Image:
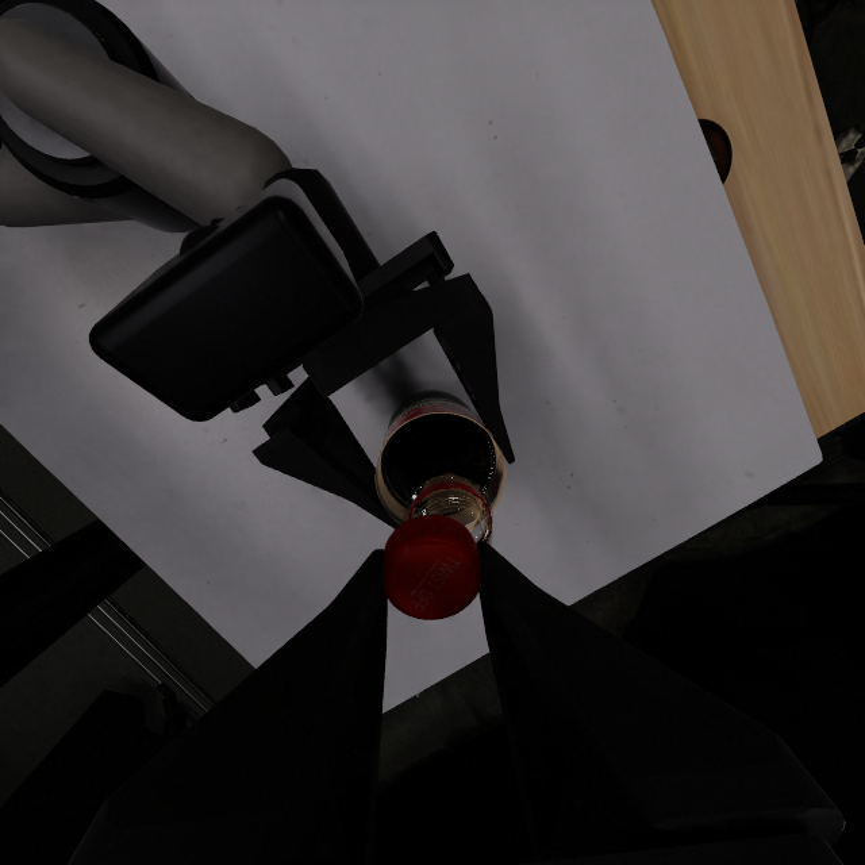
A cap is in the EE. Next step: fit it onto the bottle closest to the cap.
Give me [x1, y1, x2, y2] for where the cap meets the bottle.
[300, 450, 550, 700]
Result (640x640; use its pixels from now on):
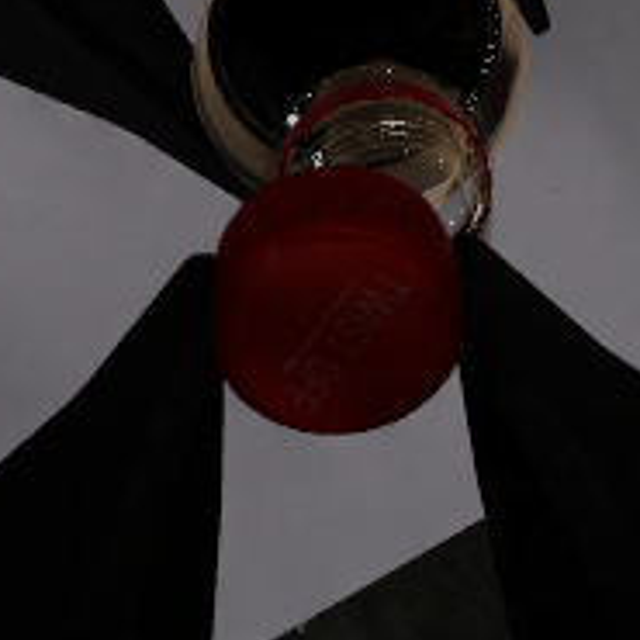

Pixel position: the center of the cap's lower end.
[334, 269]

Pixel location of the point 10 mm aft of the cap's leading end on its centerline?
[339, 323]

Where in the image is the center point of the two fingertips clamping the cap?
[335, 285]

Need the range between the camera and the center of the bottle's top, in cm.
12.2 cm

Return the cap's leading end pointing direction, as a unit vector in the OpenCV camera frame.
[-0.06, -0.29, 0.96]

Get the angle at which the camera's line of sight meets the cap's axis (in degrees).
36°

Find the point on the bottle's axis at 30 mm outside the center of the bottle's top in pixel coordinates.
[425, 416]

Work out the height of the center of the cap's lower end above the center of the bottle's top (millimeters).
1.2 mm

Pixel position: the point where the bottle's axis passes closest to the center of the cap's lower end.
[393, 245]

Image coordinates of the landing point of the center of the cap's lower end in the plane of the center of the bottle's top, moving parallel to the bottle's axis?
[334, 263]

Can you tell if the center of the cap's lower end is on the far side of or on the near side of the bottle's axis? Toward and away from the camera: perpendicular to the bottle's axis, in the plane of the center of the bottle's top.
Far side

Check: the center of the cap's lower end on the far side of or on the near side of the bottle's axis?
Far side

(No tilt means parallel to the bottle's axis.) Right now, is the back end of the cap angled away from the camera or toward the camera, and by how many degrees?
Away from the camera, 2 degrees

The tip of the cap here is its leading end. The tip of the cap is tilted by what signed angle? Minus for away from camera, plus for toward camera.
+2°

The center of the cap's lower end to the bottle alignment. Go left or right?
Right

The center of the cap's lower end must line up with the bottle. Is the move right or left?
Right
